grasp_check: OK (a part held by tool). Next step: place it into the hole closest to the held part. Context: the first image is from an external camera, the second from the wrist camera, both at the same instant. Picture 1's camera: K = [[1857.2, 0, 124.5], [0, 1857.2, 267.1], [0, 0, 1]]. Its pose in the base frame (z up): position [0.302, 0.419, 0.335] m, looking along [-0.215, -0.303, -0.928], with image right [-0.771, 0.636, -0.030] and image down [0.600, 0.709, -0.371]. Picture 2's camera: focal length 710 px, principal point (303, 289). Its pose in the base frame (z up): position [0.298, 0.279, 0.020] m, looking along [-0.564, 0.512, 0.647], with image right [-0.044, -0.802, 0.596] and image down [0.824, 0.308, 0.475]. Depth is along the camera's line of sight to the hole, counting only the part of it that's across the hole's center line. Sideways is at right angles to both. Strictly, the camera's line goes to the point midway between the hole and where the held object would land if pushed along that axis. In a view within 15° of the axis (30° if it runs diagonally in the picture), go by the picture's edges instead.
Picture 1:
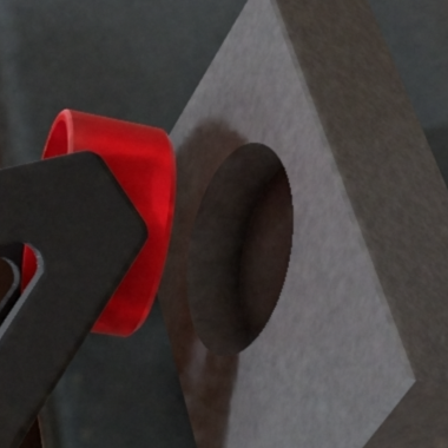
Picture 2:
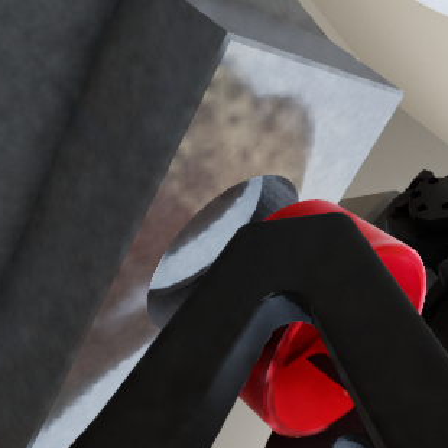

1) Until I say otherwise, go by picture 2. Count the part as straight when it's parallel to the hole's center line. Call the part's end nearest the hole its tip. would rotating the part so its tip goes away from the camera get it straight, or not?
no
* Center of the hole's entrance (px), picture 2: (227, 257)
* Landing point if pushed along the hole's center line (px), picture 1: (223, 247)
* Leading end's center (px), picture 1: (148, 233)
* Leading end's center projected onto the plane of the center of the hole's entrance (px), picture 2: (224, 241)
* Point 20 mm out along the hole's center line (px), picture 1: (113, 227)
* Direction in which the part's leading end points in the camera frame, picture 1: [0.97, 0.16, 0.20]
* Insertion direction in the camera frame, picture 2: [-0.69, -0.62, 0.37]
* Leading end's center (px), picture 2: (278, 290)
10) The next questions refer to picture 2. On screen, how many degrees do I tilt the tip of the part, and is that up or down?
4°, up
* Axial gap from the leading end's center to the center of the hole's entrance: 12.4 mm
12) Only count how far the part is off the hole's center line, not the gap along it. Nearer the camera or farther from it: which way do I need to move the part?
Farther from it.
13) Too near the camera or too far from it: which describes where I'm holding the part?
Too near the camera.
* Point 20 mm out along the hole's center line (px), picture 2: (314, 337)
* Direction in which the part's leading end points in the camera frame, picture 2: [-0.67, -0.49, 0.55]
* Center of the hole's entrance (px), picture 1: (237, 249)
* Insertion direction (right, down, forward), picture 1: [0.90, 0.15, 0.41]
